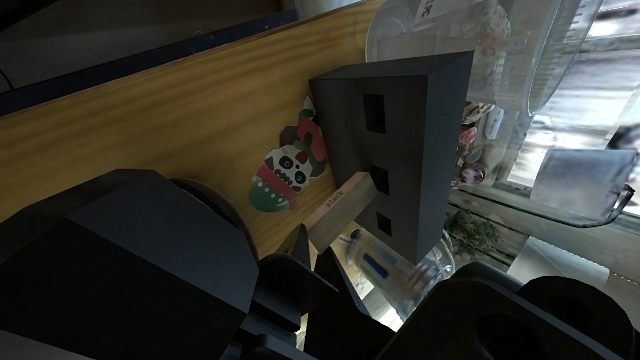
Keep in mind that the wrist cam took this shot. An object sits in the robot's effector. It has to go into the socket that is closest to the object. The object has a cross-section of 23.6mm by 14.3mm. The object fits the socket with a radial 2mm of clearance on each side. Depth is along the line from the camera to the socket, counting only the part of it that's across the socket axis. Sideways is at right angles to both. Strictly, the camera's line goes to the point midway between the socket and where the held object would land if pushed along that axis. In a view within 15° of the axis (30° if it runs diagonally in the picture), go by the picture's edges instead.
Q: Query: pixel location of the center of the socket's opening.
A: (380, 180)
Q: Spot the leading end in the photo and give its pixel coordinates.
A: (368, 182)
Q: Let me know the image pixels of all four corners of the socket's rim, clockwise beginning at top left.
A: (370, 163), (387, 170), (389, 196), (373, 188)
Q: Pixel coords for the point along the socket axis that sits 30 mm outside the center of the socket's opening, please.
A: (355, 198)
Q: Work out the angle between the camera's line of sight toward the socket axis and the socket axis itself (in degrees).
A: 55
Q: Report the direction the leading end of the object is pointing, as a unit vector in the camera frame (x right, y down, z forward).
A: [0.70, -0.59, 0.40]
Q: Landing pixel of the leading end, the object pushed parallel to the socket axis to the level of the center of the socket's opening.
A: (373, 178)
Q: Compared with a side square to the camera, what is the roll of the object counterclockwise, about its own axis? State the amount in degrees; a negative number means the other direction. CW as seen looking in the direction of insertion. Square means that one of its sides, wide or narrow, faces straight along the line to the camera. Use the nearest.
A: -35
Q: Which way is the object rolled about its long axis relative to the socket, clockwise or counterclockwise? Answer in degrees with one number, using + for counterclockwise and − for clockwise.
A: 17
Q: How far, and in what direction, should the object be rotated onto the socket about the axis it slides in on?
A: 17 degrees clockwise
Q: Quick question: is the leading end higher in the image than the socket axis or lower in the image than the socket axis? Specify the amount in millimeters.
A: 4.7 mm higher
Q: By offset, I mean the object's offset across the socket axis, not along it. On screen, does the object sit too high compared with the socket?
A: Yes
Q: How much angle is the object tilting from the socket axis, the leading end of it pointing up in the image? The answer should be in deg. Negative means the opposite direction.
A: 7
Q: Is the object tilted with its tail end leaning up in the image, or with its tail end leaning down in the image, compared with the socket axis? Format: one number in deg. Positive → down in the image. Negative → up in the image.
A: 7
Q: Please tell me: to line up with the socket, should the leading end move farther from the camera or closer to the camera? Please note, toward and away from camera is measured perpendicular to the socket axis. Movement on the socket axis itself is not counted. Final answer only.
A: Closer
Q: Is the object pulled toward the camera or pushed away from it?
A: pushed
